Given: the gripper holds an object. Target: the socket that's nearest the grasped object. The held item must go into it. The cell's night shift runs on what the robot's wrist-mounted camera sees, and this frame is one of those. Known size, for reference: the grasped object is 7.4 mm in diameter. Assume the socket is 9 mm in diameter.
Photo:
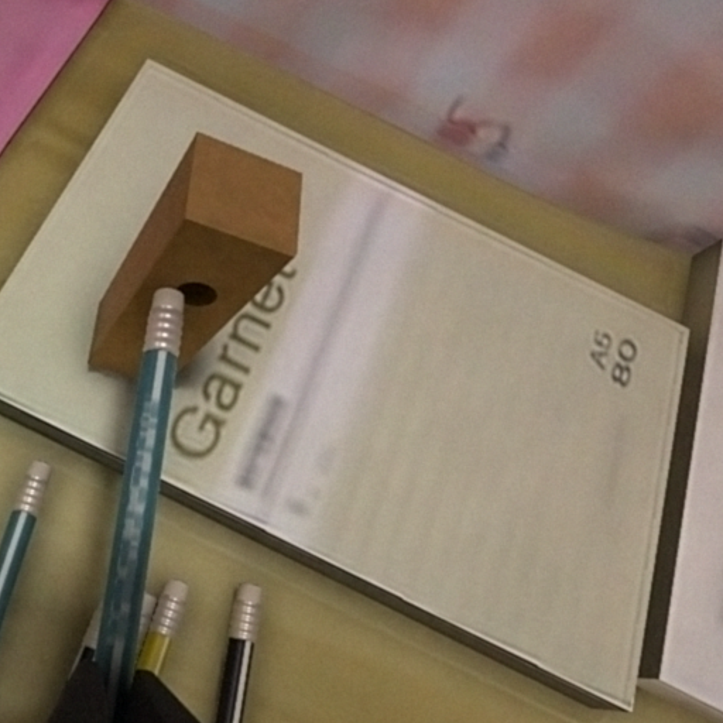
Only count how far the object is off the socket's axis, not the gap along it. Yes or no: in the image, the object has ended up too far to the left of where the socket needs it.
Yes
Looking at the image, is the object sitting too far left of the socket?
Yes
